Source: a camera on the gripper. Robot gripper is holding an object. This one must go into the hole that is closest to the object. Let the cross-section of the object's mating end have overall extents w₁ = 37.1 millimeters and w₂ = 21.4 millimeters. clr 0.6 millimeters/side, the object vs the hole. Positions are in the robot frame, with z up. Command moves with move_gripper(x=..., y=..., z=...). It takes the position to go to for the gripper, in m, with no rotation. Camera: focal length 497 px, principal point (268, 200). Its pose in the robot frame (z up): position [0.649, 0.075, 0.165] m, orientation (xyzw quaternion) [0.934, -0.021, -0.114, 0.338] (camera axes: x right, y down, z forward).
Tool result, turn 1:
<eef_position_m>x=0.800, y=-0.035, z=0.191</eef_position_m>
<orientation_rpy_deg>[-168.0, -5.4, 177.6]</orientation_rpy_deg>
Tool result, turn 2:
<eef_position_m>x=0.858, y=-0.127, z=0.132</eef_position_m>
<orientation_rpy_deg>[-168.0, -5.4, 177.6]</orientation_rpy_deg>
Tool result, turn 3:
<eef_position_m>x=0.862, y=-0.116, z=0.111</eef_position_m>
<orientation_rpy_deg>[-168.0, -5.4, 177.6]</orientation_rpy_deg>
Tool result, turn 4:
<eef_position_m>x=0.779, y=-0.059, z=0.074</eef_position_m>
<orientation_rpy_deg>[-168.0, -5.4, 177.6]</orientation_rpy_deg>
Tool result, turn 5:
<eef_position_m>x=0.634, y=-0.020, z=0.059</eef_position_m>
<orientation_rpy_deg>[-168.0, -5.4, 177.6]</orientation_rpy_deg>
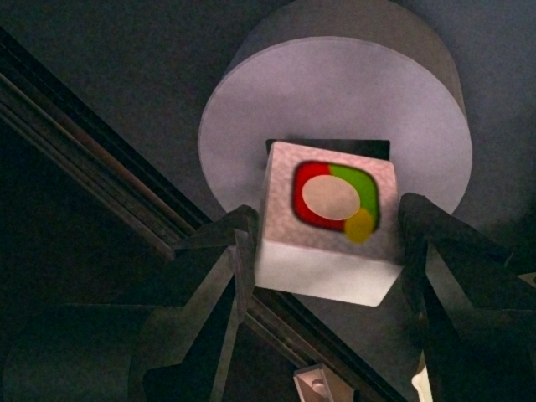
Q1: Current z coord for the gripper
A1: 0.059
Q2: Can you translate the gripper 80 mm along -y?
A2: move_gripper(x=0.634, y=-0.100, z=0.059)
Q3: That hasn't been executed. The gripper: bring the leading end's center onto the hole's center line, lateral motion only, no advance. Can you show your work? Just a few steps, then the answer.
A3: Now at x=0.634, y=-0.020, z=0.059
Move by x=0.000, y=-0.002, z=0.000
x: 0.634 + 0.000 = 0.634
y: -0.020 - 0.002 = -0.022
z: 0.059 + 0.000 = 0.059
=> move_gripper(x=0.634, y=-0.022, z=0.059)
